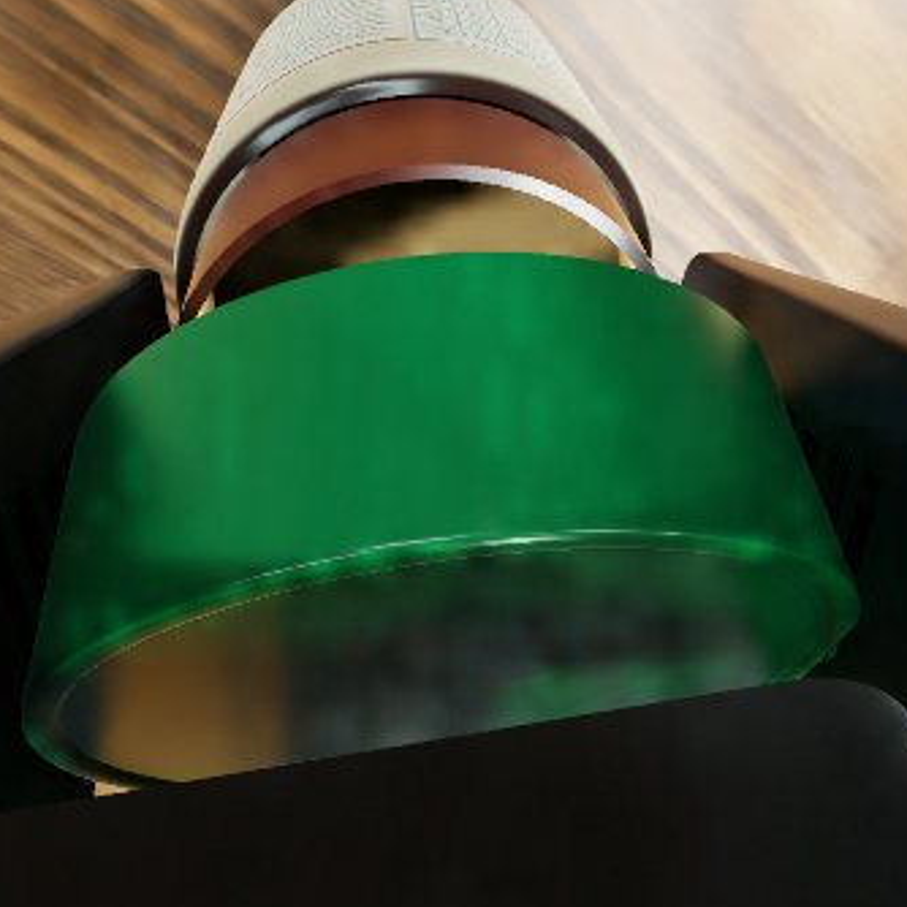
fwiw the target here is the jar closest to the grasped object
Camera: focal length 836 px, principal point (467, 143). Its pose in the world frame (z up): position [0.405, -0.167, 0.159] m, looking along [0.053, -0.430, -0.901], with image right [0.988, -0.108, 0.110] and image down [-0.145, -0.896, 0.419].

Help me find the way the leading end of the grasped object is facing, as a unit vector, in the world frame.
[0.02, 0.31, -0.95]

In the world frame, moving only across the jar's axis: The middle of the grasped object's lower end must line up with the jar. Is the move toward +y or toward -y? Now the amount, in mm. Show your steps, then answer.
Move to the right ≈ 0.1 mm, along [1.00, -0.05, 0.00]
Move away from the viewer ≈ 2.5 mm, along [-0.05, -1.00, 0.00]
y: 0.1 × -0.05 + 2.5 × -1.0 = -2.5 mm
Final answer: 2.5 mm -y

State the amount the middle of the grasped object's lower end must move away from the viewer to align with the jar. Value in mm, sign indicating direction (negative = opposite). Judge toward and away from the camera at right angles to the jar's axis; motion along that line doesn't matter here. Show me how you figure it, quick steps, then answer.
Leading end at (437, 466), jar at (431, 393)
Gap along the axis ≈ 13.4 mm
Pushed straight on, it lands at (428, 377)
Its miss has a component of 16.7 px toward the viewer
Scale that way ≈ 6.8 px/mm
Offset = 16.7 / 6.8 = 2.5 mm
Final answer: 2.5

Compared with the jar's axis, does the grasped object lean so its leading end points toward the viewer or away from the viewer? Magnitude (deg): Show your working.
If it were straight, the grasped object would be seen about 46° from end-on
It's seen about 64° from end-on
Its tail end leans 64 - 46 = 18° away from the viewer, so its leading end points toward the viewer
Final answer: 18° toward

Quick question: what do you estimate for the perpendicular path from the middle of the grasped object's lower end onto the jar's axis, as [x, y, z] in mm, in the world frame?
[0.0, -2.5, 0.0]

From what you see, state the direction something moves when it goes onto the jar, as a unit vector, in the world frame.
[0.00, 0.00, -1.00]

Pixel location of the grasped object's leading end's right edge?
(761, 425)

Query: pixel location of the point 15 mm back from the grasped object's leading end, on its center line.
(453, 631)

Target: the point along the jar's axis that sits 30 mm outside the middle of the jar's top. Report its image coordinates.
(456, 640)

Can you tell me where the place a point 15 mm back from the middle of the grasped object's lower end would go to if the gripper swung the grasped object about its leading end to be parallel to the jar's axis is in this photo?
(451, 603)
